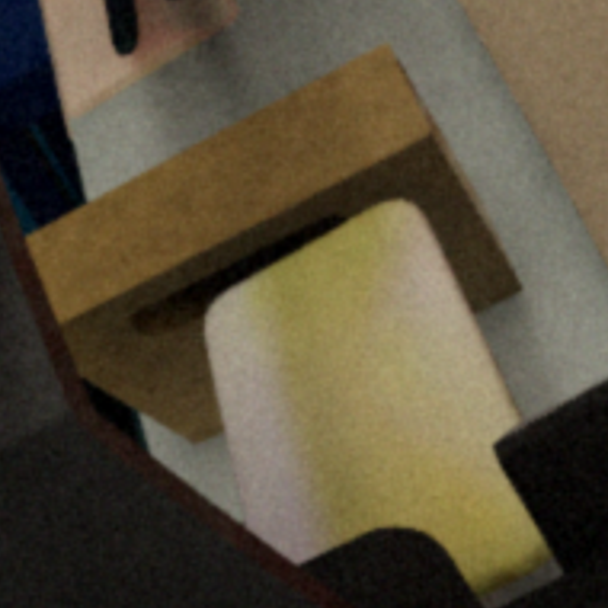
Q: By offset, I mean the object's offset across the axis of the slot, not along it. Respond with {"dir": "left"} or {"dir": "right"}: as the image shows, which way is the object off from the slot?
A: {"dir": "right"}
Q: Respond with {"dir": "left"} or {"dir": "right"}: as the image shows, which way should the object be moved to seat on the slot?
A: {"dir": "left"}
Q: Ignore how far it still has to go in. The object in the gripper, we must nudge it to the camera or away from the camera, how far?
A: Away from the camera, 20 mm.
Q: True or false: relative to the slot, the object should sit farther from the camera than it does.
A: True
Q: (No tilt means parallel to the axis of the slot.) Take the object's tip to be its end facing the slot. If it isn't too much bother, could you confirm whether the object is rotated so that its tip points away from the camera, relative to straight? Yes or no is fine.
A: Yes
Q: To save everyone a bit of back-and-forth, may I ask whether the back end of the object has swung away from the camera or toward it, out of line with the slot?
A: Toward
